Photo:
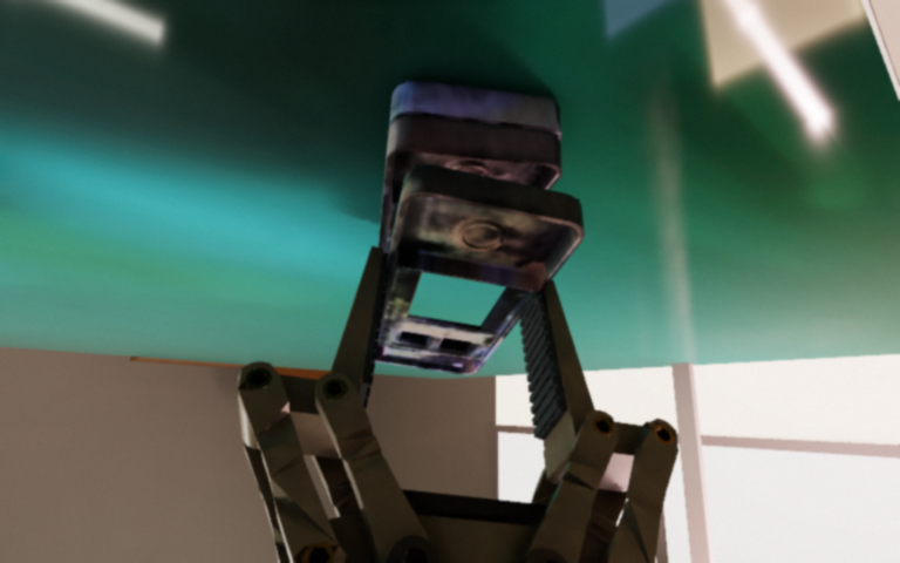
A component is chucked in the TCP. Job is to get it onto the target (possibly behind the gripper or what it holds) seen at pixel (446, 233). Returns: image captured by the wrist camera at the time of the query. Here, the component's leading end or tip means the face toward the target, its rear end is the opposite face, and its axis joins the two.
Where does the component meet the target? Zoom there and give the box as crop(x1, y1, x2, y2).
crop(340, 0, 770, 430)
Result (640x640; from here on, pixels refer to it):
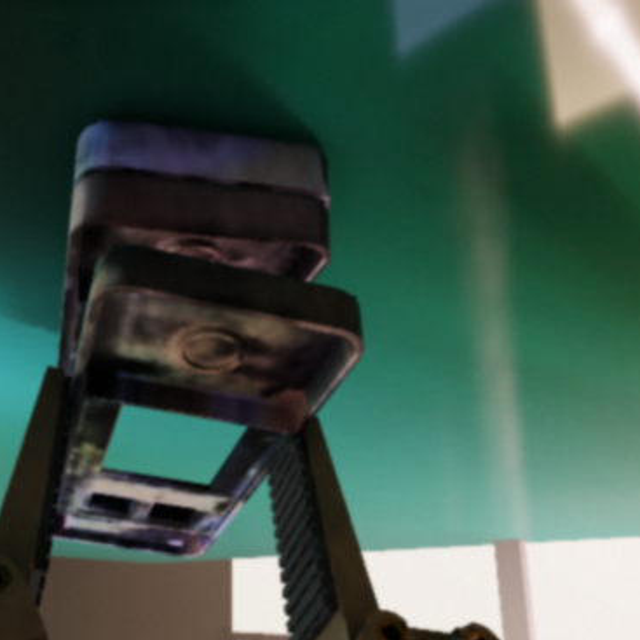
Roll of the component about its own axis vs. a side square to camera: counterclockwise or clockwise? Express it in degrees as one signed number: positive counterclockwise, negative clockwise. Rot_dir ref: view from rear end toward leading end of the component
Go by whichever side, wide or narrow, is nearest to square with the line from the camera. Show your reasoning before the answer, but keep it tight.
Across its leading end, its midline runs from (66, 407) to (262, 441)
Square to the camera, that would run from (65, 417) to (267, 432)
So it's rolled about 11° clockwise
Answer: -11
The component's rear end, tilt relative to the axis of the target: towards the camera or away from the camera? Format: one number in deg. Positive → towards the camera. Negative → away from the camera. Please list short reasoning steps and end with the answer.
If it were straight, the component would be seen about 75° from end-on
It's seen about 59° from end-on
Its rear end leans 75 - 59 = 16° towards the camera, so its leading end points away from the camera
Answer: 16
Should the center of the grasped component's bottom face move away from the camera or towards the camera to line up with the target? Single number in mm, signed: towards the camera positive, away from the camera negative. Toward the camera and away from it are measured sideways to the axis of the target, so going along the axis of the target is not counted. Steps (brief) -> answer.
Leading end at (166, 424), target at (158, 347)
Gap along the axis ≈ 24.1 mm
Pushed straight on, it lands at (168, 342)
Its miss has a component of 4.9 px towards the camera
Scale that way ≈ 1.26 px/mm
Offset = 4.9 / 1.26 = 3.9 mm
Answer: -3.9
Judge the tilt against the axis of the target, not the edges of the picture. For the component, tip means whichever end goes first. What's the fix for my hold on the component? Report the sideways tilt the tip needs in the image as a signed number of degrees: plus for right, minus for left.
-3°
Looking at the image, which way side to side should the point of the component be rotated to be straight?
Left
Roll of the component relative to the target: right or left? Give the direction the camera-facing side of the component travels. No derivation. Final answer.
right
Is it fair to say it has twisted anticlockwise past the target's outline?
No
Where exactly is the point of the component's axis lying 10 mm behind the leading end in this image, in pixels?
(164, 456)
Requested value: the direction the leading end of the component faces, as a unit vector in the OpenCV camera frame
[0.06, -0.85, 0.53]
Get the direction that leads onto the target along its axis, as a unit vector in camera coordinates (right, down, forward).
[0.02, -0.97, 0.26]
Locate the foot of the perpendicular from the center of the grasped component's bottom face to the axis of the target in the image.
(156, 428)
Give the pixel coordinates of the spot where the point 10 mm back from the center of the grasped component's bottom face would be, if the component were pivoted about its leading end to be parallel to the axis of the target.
(165, 460)
